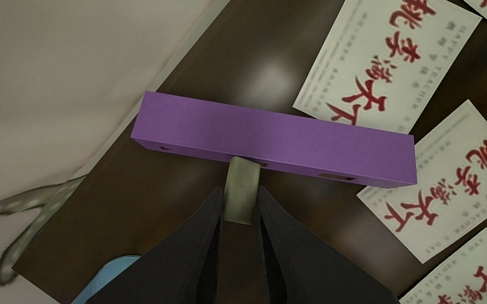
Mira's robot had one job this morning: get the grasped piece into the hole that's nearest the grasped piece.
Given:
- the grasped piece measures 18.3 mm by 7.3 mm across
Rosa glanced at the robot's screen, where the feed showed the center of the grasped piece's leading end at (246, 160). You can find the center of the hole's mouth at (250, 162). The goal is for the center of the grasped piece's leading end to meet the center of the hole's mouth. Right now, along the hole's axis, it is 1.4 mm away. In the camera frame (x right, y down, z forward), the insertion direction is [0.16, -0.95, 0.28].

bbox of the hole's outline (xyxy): [235, 158, 267, 166]
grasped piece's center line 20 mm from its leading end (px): (240, 193)
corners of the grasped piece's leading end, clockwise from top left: (230, 157), (235, 154), (261, 163), (255, 166)
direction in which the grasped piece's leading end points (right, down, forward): [0.16, -0.91, 0.37]
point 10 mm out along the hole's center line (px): (248, 177)
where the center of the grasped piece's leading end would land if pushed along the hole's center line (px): (246, 158)
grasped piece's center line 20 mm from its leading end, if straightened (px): (240, 193)
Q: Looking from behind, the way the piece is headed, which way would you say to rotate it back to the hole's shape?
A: Counterclockwise.
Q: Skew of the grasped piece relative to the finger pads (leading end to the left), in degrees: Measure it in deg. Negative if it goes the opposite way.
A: -10
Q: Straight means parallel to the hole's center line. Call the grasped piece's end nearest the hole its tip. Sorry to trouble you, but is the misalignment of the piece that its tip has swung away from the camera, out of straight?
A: Yes
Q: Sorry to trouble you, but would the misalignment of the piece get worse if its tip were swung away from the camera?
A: Yes
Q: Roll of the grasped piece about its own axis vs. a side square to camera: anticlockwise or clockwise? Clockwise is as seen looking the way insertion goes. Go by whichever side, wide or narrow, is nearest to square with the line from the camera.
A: clockwise
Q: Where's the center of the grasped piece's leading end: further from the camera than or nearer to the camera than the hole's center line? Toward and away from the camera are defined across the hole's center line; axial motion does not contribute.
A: nearer
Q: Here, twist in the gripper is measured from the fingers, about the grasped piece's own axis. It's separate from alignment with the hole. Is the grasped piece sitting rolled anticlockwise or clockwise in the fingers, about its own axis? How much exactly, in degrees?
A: clockwise, 27°
